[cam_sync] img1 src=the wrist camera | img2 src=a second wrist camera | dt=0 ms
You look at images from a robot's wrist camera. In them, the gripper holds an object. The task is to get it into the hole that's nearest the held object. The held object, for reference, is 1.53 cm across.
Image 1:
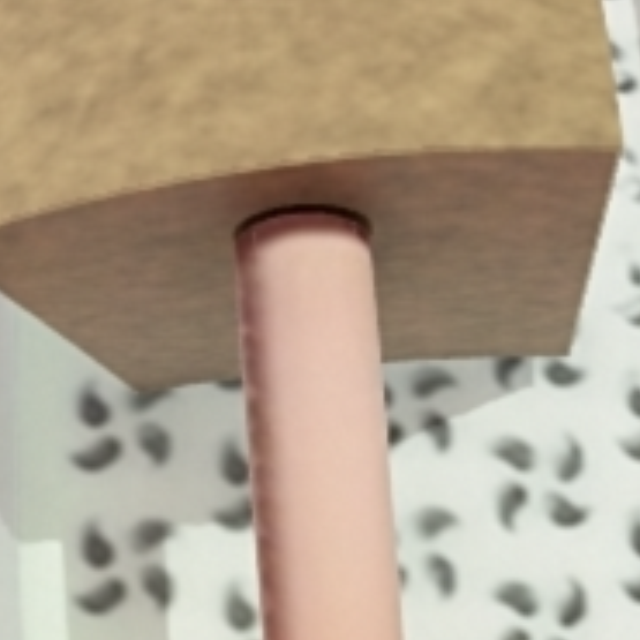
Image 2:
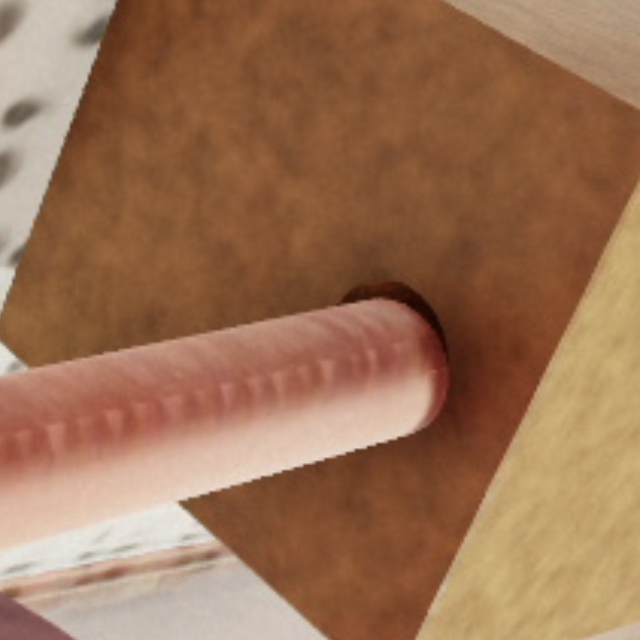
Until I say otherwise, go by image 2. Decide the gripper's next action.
Tilt the object's rear end 3° up in the image, pivoting on its leading end. Shift the object 1.8 mm up in the image and 1.9 mm farther from the camera. Then push it straight in.
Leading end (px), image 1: (301, 244)
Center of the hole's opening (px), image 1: (302, 232)
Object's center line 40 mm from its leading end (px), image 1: (325, 551)
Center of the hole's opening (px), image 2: (386, 350)
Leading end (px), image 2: (387, 366)
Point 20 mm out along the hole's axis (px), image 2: (274, 365)
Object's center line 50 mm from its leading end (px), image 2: (91, 439)
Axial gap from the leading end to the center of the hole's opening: 2.9 mm
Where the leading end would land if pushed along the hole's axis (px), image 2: (402, 364)
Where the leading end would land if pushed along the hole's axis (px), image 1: (300, 224)
